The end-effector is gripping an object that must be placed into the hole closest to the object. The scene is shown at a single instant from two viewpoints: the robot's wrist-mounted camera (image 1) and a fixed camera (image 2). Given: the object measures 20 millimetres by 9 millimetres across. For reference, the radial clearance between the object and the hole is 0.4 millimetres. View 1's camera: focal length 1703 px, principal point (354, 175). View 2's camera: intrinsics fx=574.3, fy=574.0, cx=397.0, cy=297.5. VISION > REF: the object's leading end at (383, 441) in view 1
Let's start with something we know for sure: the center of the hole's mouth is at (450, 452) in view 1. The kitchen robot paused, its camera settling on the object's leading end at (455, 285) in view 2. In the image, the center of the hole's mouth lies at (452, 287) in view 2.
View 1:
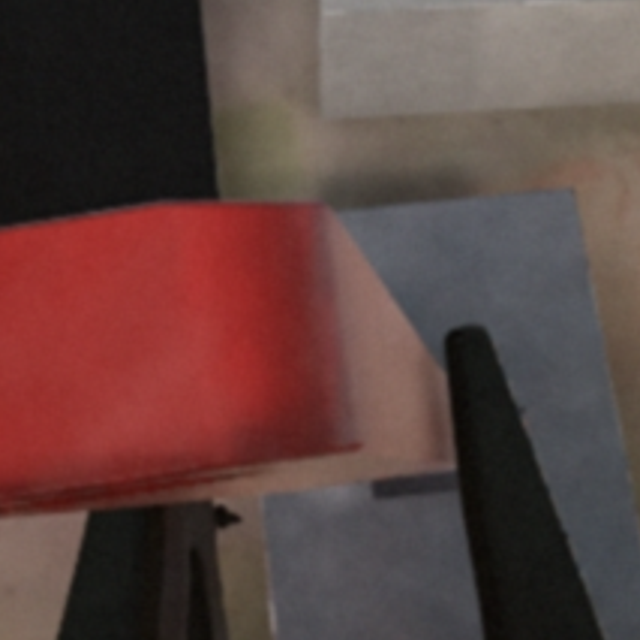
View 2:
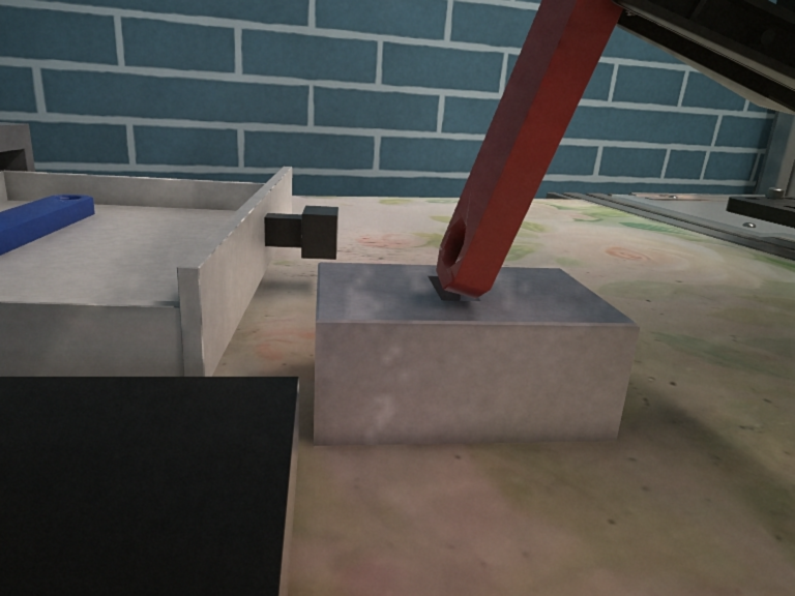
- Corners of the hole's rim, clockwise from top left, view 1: (363, 423), (525, 405), (538, 481), (373, 500)
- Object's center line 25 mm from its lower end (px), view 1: (367, 437)
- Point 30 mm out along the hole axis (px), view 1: (471, 370)
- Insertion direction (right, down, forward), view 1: [-0.02, 0.44, 0.90]
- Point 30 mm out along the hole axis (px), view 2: (463, 170)
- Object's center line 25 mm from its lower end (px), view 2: (497, 190)
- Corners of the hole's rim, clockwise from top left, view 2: (427, 275), (462, 276), (481, 301), (441, 300)
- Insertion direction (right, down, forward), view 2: [-0.06, 0.95, 0.32]
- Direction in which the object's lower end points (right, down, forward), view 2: [-0.34, 0.85, 0.41]
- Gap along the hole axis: 3.4 mm
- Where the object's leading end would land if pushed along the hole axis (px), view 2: (454, 298)
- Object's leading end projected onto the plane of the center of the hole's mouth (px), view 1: (382, 449)
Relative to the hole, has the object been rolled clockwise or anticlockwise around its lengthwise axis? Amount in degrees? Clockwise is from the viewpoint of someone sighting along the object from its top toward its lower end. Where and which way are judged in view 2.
1° anticlockwise
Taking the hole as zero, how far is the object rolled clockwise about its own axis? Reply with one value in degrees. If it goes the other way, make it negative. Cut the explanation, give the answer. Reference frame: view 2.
-1
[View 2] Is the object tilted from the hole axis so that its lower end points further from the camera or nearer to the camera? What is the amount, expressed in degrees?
5° further
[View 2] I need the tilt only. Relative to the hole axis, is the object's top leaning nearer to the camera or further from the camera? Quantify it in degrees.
5° nearer
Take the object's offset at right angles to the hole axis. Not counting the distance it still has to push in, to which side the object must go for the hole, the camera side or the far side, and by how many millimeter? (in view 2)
To the far side, 8.5 mm.
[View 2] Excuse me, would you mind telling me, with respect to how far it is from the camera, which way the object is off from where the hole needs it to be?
Too near the camera
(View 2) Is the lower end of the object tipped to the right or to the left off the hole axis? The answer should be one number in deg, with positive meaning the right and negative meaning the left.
-17
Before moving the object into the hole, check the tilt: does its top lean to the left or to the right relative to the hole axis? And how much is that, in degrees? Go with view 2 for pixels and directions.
17° right
